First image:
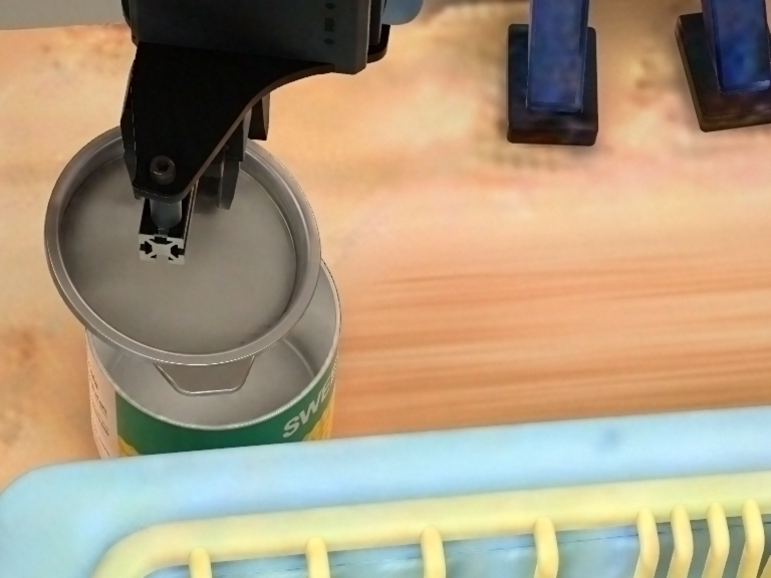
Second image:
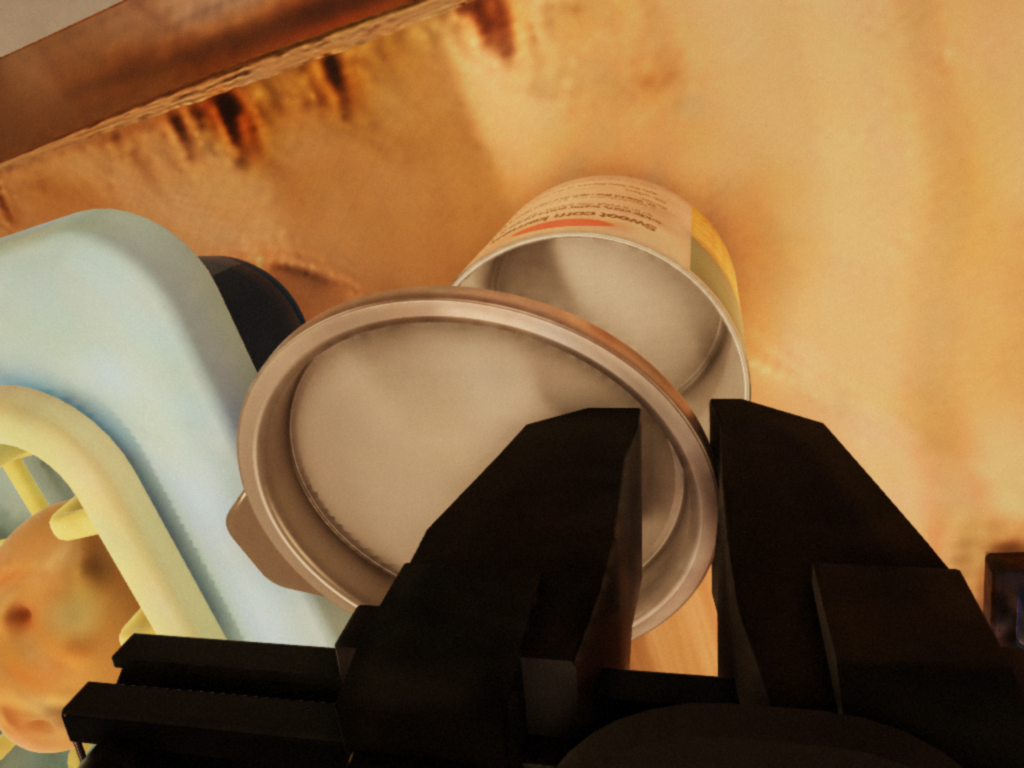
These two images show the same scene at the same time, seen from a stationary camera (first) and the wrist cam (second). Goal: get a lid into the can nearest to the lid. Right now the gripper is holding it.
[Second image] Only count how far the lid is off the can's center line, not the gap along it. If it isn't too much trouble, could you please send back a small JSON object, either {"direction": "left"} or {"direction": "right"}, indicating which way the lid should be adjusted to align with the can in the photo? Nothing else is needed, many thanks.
{"direction": "right"}
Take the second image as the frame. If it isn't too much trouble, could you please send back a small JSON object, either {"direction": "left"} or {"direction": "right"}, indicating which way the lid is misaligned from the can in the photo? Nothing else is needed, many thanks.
{"direction": "left"}
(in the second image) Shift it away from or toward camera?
Away
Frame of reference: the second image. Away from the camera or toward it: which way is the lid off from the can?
toward
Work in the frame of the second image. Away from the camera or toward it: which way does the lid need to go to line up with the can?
away
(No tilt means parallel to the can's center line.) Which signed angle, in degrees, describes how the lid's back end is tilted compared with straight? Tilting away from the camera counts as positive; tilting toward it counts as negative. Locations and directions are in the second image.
+10°
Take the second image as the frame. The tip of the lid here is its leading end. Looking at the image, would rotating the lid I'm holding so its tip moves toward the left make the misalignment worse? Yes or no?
Yes
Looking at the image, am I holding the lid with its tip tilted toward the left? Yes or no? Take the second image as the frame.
Yes
